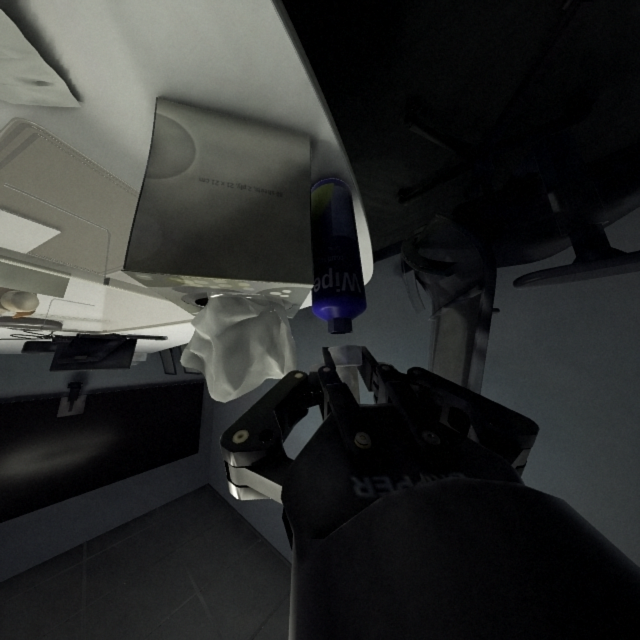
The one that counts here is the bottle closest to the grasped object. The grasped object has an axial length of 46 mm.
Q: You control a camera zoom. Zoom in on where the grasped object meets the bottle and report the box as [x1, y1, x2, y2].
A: [310, 300, 410, 400]
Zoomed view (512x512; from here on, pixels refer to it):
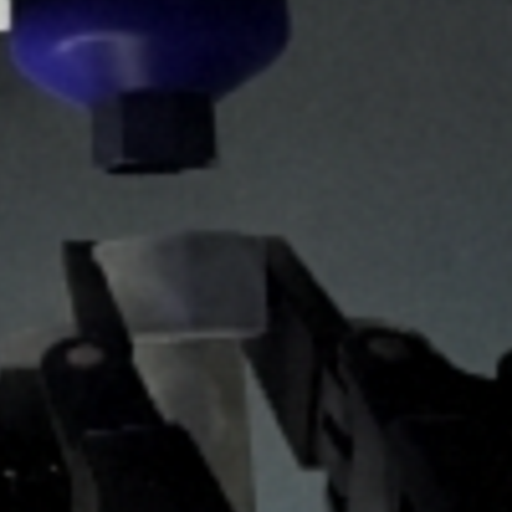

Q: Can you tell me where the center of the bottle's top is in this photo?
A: (157, 167)

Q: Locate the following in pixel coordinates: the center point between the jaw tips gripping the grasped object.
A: (169, 287)

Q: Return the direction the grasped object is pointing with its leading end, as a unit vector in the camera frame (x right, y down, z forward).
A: [-0.04, -0.96, 0.29]

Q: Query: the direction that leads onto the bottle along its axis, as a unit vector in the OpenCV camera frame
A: [-0.04, -0.98, 0.21]

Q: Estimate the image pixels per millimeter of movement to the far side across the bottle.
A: 0.8

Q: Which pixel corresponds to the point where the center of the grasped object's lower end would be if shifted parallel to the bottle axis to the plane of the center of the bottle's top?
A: (171, 162)

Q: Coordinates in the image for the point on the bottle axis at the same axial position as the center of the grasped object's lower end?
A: (162, 247)

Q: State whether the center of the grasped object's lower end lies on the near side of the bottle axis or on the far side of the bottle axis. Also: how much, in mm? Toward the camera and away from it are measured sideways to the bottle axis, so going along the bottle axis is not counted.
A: Unclear from this view: somewhere between 10.0 mm to the near side and 18.0 mm to the far side. A closer look or another angle would help.

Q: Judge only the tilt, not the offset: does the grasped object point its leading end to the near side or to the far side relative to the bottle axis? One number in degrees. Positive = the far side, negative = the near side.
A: 5

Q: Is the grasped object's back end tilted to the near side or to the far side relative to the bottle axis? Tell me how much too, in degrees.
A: 5° to the near side

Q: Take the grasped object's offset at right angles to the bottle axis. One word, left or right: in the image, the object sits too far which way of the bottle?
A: right
